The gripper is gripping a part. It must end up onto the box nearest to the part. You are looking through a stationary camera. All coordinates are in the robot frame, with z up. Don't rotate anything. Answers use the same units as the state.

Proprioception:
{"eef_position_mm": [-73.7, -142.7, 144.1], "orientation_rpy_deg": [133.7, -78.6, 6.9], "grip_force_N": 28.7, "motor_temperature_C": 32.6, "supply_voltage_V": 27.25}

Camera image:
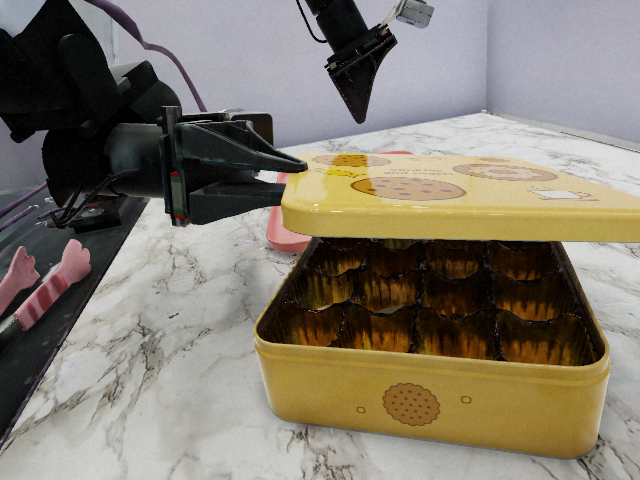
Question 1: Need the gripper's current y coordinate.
-142.7 mm
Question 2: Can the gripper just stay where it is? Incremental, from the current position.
[0.0, 0.0, 0.0]
